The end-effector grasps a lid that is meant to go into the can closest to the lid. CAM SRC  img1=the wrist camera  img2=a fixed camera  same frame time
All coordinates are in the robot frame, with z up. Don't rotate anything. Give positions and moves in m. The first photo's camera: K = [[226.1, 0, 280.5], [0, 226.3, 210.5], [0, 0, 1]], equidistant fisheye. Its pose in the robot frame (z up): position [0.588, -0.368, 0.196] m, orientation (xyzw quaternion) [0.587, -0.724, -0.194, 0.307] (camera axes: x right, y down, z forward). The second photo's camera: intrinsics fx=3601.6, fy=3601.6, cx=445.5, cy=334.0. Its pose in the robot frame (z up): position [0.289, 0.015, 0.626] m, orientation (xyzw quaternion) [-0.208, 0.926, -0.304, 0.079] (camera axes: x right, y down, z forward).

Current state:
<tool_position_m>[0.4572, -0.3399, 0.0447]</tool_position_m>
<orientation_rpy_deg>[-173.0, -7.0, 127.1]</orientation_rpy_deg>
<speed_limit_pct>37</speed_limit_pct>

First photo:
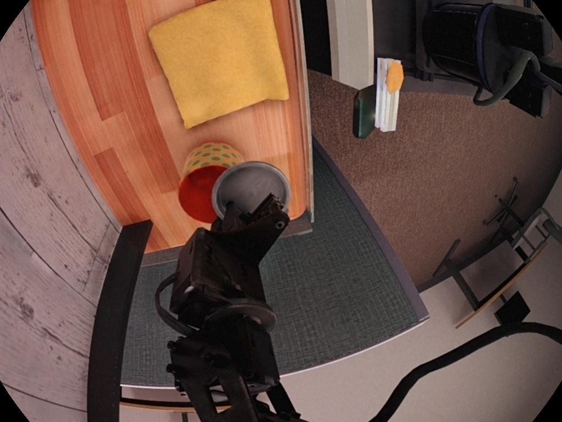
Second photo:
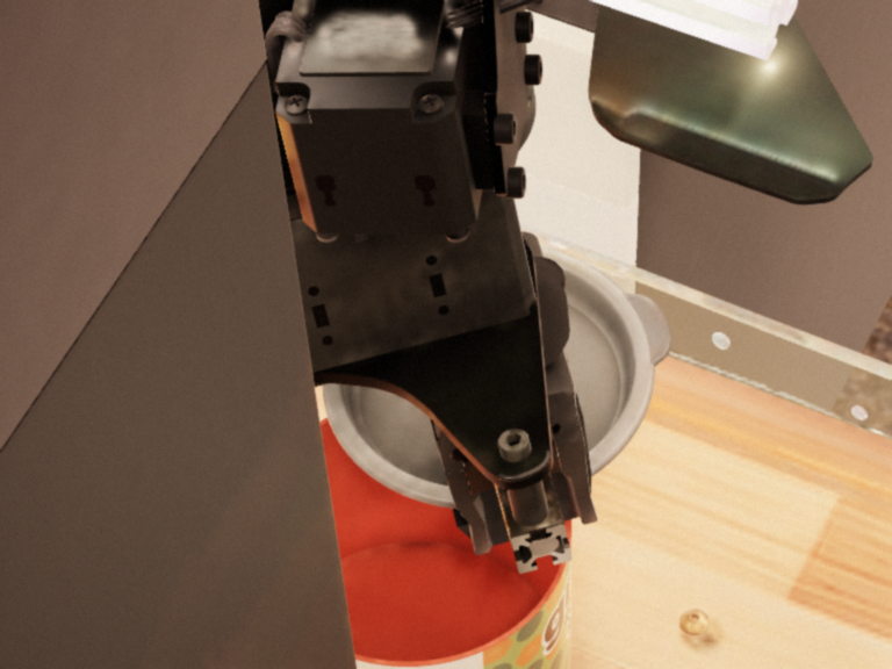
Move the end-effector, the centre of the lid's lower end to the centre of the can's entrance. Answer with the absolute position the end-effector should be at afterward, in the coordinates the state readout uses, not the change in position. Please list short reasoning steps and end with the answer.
Now at [0.4572, -0.3399, 0.0447]
Move by [0.0020, 0.0326, -0.0064]
x: 0.4572 + 0.0020 = 0.4592
y: -0.3399 + 0.0326 = -0.3073
z: 0.0447 - 0.0064 = 0.0383
=> [0.4592, -0.3073, 0.0383]
